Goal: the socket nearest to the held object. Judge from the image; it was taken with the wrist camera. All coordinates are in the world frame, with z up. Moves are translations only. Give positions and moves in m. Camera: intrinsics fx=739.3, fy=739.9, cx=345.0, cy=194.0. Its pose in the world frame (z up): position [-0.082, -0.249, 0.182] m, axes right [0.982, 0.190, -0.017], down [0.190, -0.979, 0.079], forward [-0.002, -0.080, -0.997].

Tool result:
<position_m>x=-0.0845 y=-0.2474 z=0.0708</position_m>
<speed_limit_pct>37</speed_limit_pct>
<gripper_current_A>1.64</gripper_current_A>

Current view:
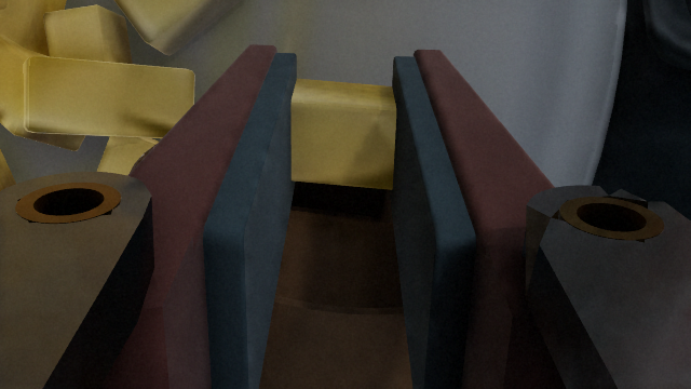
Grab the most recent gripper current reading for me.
1.64 A

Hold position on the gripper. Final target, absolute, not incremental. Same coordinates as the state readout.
x=-0.0845 y=-0.2474 z=0.0708

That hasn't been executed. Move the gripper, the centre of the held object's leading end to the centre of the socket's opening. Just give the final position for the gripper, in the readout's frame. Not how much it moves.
x=-0.0852 y=-0.2518 z=0.0608
